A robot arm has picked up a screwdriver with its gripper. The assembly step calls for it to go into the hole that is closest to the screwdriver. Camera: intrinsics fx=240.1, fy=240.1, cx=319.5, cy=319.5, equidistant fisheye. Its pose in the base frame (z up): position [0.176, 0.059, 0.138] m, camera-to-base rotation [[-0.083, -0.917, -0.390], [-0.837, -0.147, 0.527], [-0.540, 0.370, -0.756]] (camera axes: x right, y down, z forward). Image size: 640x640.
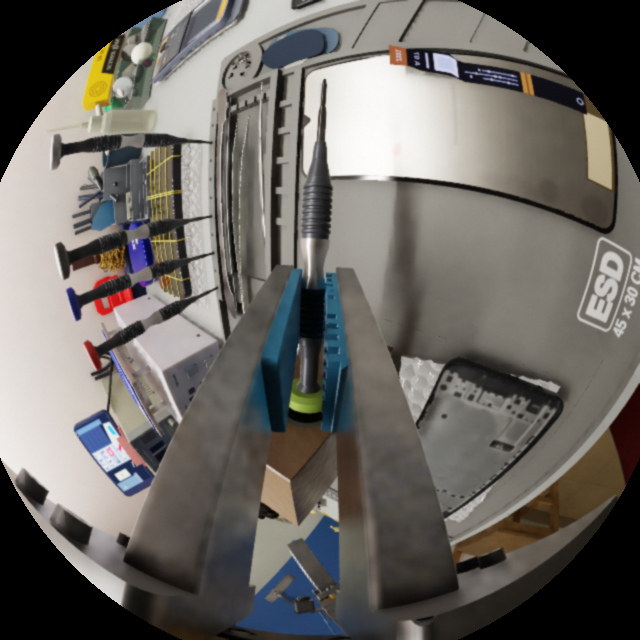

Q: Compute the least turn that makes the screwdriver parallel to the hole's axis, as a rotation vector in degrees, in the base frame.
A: [-1, -10, -5]
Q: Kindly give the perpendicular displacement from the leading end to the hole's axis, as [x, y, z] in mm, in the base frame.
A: [0.0, 0.2, 0.5]
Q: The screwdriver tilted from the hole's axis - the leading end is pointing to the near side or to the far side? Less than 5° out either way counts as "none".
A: near side
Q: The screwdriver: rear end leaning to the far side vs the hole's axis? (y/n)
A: yes
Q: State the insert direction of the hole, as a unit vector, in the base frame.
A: [-0.99, 0.14, 0.00]
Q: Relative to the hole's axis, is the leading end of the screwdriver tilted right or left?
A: left
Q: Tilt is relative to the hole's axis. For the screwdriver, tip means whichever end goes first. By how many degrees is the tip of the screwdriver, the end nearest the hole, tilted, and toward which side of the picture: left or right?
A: 2° to the left
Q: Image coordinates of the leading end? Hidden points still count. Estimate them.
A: [308, 399]
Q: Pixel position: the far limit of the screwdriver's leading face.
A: [308, 385]
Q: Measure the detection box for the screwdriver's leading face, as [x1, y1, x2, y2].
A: [283, 385, 333, 414]
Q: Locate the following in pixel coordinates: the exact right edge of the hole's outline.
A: [333, 402]
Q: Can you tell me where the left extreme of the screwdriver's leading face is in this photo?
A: [283, 398]
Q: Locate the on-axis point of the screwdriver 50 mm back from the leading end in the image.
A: [313, 266]
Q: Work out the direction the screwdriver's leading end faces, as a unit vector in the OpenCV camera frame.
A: [-0.05, 0.96, 0.28]
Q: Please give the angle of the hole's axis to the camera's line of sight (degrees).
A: 43°
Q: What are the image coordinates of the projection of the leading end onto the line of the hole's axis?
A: [307, 399]
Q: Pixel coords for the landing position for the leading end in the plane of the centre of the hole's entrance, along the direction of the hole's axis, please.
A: [308, 402]
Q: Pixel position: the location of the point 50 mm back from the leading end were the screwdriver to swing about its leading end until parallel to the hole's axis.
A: [309, 271]
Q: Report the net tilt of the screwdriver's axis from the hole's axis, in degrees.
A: 11°
